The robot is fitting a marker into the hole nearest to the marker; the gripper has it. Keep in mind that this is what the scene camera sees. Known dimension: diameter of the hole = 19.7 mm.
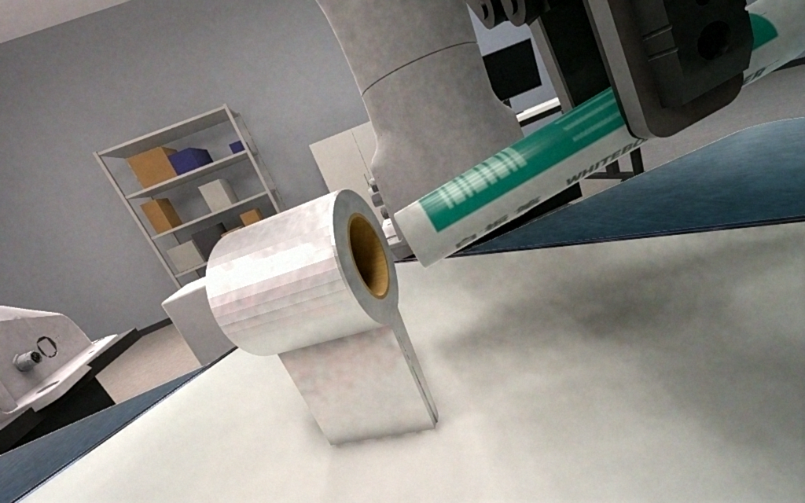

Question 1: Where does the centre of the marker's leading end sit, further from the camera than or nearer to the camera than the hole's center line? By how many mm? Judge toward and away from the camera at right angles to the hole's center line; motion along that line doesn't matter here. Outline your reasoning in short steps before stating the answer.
Leading end at x=409, y=241, hole at x=370, y=255
Gap along the axis ≈ 7.1 mm
Pushed straight in, it lands at x=385, y=249
Its miss has a component of 15.8 px further from the camera
Scale that way ≈ 1.3 px/mm
Offset = 15.8 / 1.3 = 12.2 mm
So: Further, 12.2 mm
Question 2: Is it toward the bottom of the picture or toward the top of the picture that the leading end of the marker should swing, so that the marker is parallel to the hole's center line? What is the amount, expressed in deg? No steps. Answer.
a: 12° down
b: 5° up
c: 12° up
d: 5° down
c
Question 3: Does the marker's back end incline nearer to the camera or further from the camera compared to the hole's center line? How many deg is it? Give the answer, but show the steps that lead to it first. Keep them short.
If it were straight, the marker would be seen about 76° from end-on
It's seen about 87° from end-on
Its back end leans 87 - 76 = 11° further from the camera, so its leading end points nearer to the camera
So: Further, 11°
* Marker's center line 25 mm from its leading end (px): x=490, y=194
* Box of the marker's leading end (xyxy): [393, 214, 424, 269]
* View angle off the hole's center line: 69°
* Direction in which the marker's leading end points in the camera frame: [-0.86, 0.50, 0.08]
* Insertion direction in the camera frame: [-0.92, 0.29, 0.27]
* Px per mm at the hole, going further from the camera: 1.5
